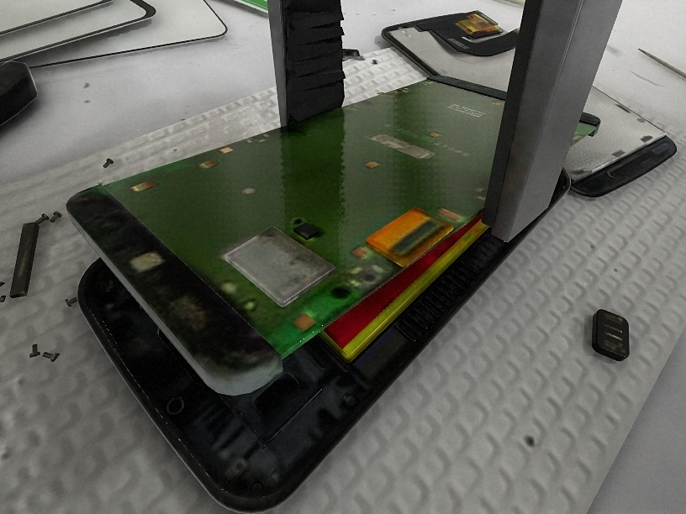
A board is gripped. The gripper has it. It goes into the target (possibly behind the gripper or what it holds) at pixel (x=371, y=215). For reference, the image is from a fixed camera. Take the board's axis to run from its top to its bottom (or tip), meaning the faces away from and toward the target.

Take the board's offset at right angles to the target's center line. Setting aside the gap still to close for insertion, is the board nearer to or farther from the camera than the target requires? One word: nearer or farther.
farther
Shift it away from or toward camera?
Toward
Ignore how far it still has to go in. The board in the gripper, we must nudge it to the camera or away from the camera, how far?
To the camera, 2.5 mm.
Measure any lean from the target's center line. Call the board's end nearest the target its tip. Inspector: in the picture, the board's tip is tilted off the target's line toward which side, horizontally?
Right
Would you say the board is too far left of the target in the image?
No
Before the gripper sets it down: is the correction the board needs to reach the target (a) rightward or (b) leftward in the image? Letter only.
b
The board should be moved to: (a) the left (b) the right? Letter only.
a
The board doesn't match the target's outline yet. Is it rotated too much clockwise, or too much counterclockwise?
It's rotated too much clockwise.
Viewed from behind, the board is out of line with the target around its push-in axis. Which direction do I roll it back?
Counterclockwise
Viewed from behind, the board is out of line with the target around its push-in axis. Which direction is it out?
Clockwise
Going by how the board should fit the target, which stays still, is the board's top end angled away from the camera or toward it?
The top end is angled 13.8 degrees away from the camera.
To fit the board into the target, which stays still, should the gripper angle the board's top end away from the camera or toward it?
Angle the top end 13.8 degrees toward the camera.
